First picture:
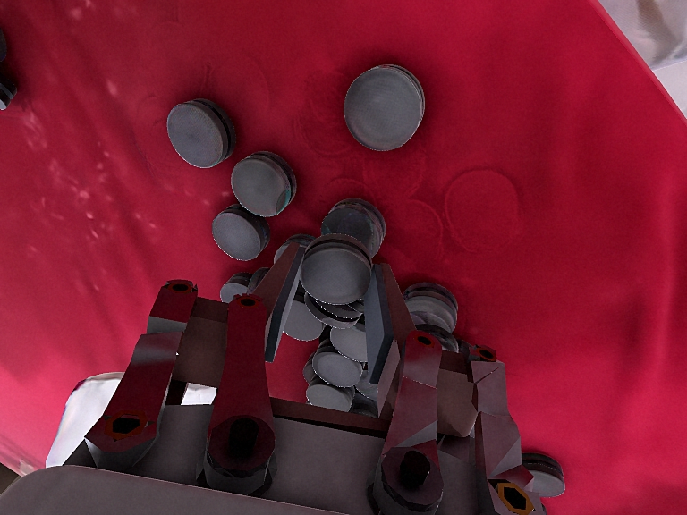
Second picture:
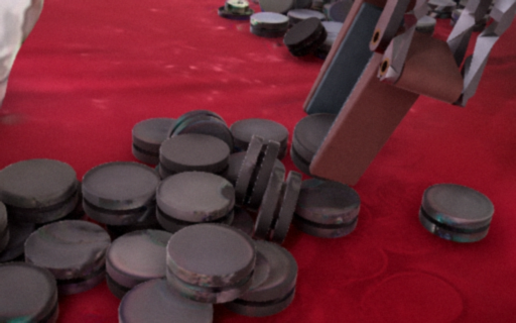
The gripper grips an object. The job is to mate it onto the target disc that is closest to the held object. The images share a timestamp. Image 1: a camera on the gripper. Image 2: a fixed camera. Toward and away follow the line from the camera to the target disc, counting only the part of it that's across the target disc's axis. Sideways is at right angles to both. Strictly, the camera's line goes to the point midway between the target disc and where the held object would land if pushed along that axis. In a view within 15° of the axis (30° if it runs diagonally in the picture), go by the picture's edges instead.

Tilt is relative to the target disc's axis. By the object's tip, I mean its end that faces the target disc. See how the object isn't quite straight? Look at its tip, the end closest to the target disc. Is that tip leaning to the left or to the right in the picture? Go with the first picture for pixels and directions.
Left

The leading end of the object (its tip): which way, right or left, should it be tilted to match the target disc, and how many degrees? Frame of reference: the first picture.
Right, 12°

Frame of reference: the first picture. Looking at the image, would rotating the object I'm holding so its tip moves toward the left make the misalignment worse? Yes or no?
Yes

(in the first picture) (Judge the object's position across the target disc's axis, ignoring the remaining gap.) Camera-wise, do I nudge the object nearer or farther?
nearer

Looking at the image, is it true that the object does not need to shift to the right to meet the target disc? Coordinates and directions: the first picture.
Yes

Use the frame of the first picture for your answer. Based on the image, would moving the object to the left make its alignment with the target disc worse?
No
